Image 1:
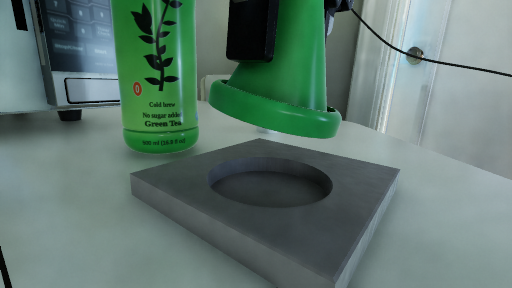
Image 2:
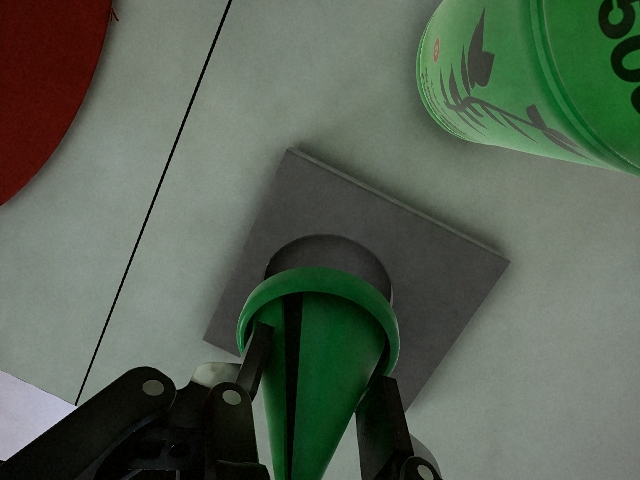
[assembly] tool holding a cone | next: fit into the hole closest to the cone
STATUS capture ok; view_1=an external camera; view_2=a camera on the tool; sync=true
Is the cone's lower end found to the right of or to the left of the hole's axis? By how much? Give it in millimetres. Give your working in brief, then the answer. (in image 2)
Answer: Leading end at (318, 332), hole at (324, 298)
Gap along the axis ≈ 35.2 mm
Pushed straight in, it lands at (325, 297)
Its miss has a component of 0.6 px to the right
Scale that way ≈ 1.89 px/mm
Offset = 0.6 / 1.89 = 0.3 mm
=> 0.3 mm right
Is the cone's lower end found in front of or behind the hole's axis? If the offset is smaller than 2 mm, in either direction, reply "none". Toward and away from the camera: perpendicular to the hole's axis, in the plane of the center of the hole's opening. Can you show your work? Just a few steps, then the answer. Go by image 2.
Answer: Image 2: leading end at (318, 332), hole at (324, 298)
Image 1: leading end at (272, 115), hole at (269, 176)
Let g be the gap along the axis, d the offset away from image 2's camera, and s the offset to the right in image 2
s ≈ 0.3 mm
In image 2 it looks 15.1 mm out along the axis: 0.44 g + 0.9 d = 15.1
In image 1 it looks 32.7 mm out along the axis: 0.92 g - 0.12 d + 0.36 s = 32.7
Solving: g = 35.4 mm, d = -0.5 mm
=> none
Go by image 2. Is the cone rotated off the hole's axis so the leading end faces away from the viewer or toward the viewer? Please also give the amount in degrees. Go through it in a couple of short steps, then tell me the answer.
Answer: If it were straight, the cone would be seen about 31° from end-on
It's seen about 43° from end-on
Its back end leans 43 - 31 = 12° away from the viewer, so its leading end points toward the viewer
=> 12° toward
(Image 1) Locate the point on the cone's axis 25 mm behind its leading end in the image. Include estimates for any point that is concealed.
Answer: (284, 68)
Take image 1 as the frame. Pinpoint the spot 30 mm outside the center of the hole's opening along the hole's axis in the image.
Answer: (272, 125)
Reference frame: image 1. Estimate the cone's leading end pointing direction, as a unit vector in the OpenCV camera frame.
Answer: [-0.24, 0.92, 0.29]
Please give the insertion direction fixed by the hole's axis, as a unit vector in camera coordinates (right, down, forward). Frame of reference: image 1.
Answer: [-0.04, 0.96, 0.26]
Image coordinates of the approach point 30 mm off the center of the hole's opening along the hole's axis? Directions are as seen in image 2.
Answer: (319, 326)
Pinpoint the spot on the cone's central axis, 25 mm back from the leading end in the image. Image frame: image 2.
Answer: (312, 376)
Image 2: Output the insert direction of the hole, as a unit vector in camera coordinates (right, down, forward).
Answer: [0.10, -0.30, 0.95]
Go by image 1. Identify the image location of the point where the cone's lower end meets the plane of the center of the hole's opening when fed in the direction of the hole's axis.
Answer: (268, 175)
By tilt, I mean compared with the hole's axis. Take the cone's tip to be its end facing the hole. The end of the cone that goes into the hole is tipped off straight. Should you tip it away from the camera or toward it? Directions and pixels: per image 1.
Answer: toward
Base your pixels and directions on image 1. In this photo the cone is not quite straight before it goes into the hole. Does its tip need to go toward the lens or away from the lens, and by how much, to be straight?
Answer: Toward the lens, 2°
